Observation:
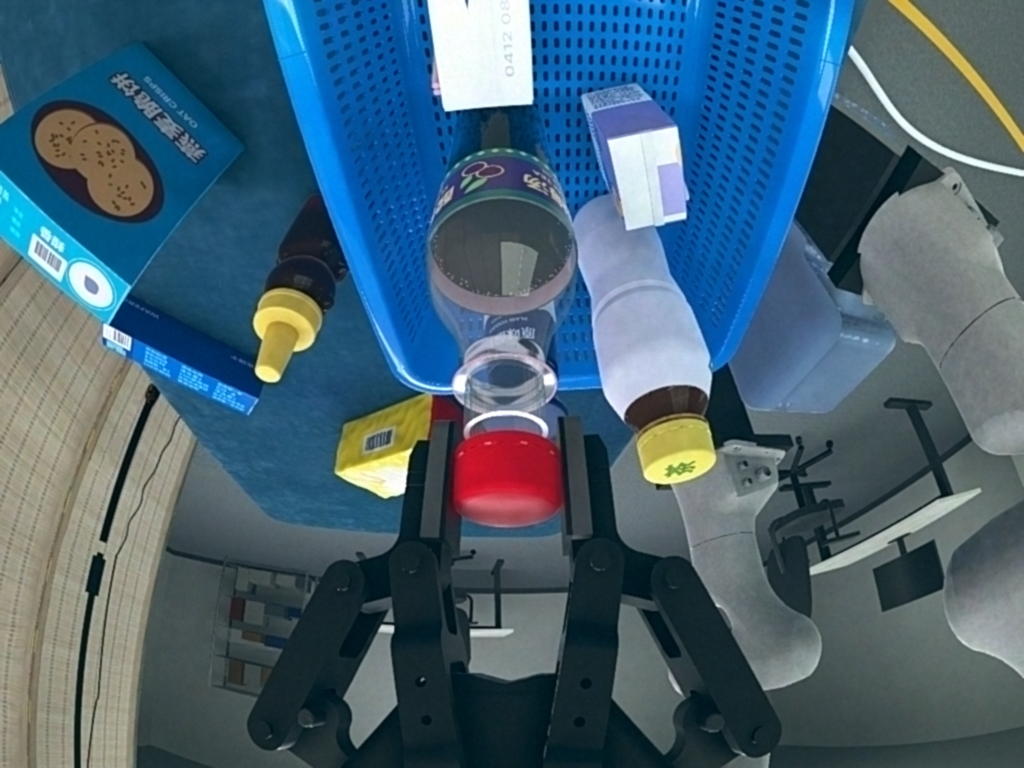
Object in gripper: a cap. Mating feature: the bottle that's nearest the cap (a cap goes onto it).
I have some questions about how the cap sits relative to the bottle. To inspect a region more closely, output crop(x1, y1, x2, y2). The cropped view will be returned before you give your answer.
crop(390, 400, 560, 570)
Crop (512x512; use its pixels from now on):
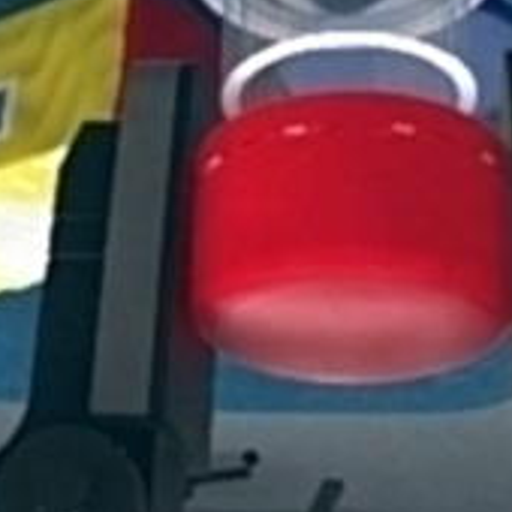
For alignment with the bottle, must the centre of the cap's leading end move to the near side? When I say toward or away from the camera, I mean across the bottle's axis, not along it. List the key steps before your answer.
Leading end at (353, 172), bottle at (349, 102)
Gap along the axis ≈ 6.1 mm
Pushed straight on, it lands at (352, 117)
Its miss has a component of 15.2 px to the far side
Scale that way ≈ 4.98 px/mm
Offset = 15.2 / 4.98 = 3.1 mm
Answer: yes
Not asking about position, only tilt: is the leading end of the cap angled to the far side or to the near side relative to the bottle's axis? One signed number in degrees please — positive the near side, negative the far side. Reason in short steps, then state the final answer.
If it were straight, the cap would be seen about 63° from end-on
It's seen about 61° from end-on
Its rear end leans 63 - 61 = 2° to the near side, so its leading end points to the far side
Answer: -2
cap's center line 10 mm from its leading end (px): (354, 265)
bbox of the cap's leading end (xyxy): [196, 88, 511, 240]
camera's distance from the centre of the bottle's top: 13.0 cm
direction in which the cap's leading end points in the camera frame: [-0.01, -0.79, 0.62]
